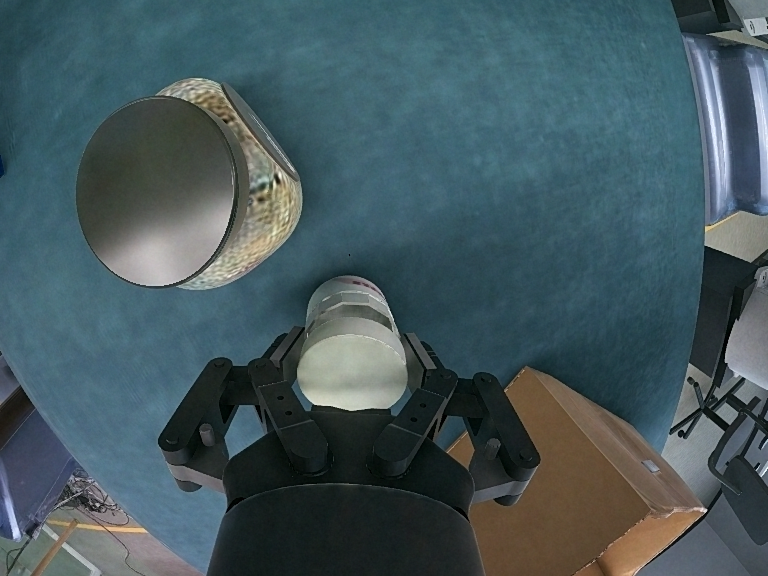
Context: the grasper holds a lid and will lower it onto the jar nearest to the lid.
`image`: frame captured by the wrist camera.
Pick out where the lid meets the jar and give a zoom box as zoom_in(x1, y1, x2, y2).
zoom_in(280, 260, 440, 420)
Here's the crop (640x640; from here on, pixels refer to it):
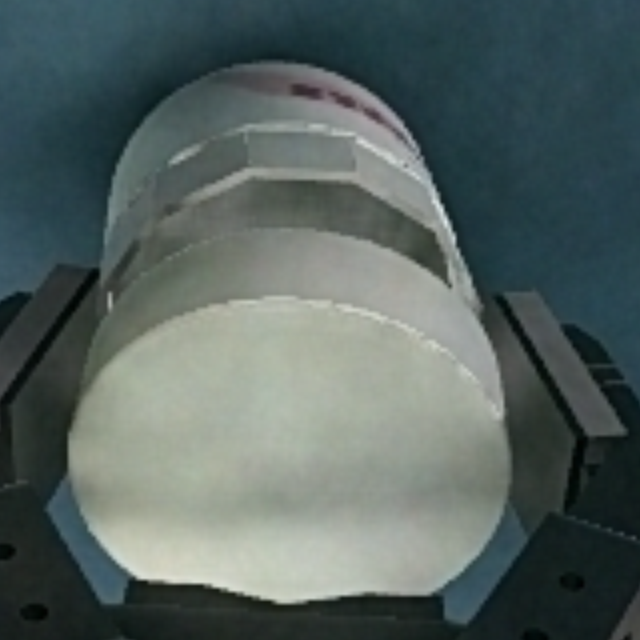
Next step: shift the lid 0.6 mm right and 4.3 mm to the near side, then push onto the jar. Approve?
Not yet. Tilt the lid's rear end 7° right and 7° to the near side, pivoting on its leading end. Then make that move, and guide it straight on.
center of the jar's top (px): [289, 346]
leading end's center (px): [292, 400]
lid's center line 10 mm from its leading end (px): [290, 451]
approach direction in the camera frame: [-0.15, -0.34, 0.93]
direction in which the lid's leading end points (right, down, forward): [-0.04, -0.46, 0.89]
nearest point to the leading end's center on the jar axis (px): [292, 371]
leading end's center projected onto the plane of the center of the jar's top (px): [288, 374]
